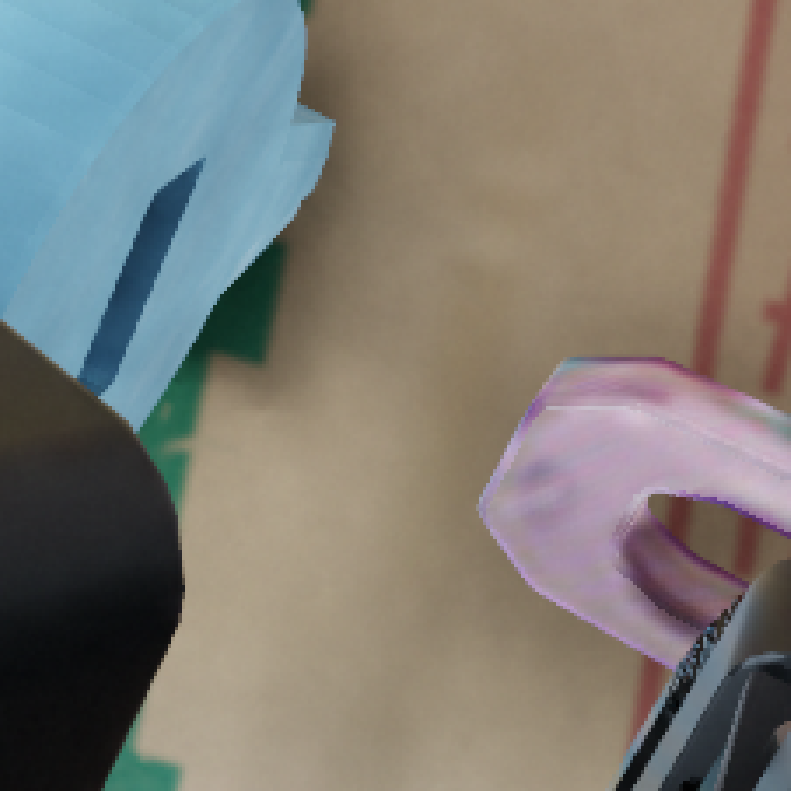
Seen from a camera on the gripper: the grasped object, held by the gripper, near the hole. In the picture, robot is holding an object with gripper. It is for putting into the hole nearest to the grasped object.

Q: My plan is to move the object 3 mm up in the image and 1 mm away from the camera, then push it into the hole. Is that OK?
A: No. That move goes the wrong way. Tilt the object's back end 2.1° toward the camera, pivoting on its leading end. Shift the object 3 mm down in the image and 1 mm away from the camera. Then guide it straight in.
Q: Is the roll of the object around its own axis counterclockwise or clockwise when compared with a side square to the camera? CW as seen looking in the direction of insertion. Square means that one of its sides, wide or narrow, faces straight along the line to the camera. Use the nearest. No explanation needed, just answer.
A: counterclockwise
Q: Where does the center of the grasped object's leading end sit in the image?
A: (518, 432)
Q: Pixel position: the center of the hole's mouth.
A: (131, 293)
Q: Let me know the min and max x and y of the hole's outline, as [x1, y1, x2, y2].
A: [59, 155, 204, 431]
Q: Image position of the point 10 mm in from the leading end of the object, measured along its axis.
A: (644, 497)
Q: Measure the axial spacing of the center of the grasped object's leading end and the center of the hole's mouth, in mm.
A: 28 mm
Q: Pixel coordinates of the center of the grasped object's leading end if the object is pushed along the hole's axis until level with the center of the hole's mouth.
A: (153, 251)
